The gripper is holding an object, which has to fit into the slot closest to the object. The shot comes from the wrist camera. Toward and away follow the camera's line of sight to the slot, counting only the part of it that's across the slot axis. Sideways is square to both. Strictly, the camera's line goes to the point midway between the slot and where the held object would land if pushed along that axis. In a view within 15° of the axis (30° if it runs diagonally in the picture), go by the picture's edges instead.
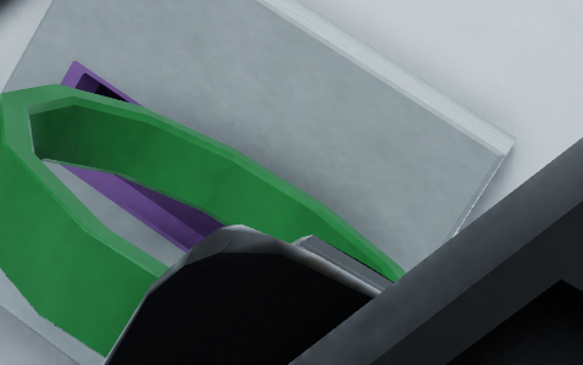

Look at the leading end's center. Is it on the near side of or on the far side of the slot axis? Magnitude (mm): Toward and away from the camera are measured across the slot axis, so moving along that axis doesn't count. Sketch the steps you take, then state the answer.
Leading end at (264, 204), slot at (185, 193)
Gap along the axis ≈ 7.2 mm
Pushed straight in, it lands at (275, 199)
Its miss has a component of 81.3 px to the near side
Scale that way ≈ 4.99 px/mm
Offset = 81.3 / 4.99 = 16.3 mm
=> near side, 16.3 mm
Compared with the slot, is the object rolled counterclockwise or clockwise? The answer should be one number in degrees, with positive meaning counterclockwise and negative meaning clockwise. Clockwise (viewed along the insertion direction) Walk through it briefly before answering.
Across its leading end, its midline runs from (207, 169) to (322, 240)
Matched to the slot, that would run from (207, 168) to (321, 241)
So it's rolled about 1° counterclockwise
=> 1
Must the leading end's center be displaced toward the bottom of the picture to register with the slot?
no
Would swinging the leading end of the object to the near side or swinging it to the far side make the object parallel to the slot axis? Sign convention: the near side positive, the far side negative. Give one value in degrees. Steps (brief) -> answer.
If it were straight, the object would be seen about 19° from end-on
It's seen about 16° from end-on
Its tail end leans 19 - 16 = 3° to the near side, so its leading end points to the far side
=> 3
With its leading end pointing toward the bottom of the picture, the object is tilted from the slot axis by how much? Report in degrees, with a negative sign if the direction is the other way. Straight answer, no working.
-4
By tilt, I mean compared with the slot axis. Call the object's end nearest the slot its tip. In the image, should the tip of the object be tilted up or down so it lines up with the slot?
down
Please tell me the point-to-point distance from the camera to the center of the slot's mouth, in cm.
21.1 cm
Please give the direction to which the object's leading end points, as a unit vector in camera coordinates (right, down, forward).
[0.15, -0.06, 0.99]
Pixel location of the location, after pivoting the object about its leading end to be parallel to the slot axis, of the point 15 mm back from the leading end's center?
(238, 217)
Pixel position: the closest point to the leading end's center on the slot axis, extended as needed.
(171, 198)
